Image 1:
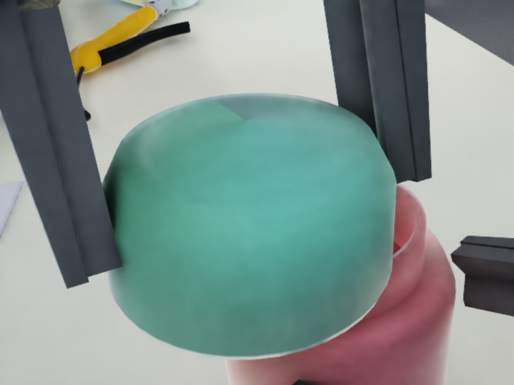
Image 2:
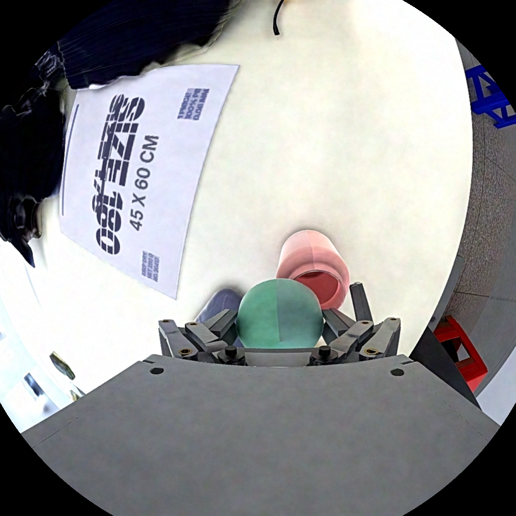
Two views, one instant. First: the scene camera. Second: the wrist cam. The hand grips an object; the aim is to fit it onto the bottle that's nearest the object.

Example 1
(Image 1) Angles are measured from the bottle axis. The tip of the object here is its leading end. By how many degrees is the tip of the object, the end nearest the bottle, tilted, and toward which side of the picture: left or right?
4° to the left
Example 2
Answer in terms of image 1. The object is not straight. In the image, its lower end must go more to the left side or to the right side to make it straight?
right
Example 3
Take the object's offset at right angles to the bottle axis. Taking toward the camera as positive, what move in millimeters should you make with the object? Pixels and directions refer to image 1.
-26 mm
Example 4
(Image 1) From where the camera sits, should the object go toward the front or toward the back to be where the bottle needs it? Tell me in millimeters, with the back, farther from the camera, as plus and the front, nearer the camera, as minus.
+26 mm
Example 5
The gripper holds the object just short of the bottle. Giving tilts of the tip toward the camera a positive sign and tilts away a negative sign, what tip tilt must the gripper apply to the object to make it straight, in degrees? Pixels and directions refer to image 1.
-2°
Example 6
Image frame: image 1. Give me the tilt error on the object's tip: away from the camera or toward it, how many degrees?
Toward the camera, 2°
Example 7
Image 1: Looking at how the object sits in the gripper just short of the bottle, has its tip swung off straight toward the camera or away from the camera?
Its tip has swung 2° toward the camera.
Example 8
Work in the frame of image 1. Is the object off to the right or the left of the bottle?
It's off to the left.
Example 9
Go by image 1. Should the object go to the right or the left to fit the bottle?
It should go to the right.
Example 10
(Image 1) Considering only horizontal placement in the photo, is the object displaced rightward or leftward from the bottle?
It's displaced leftward.
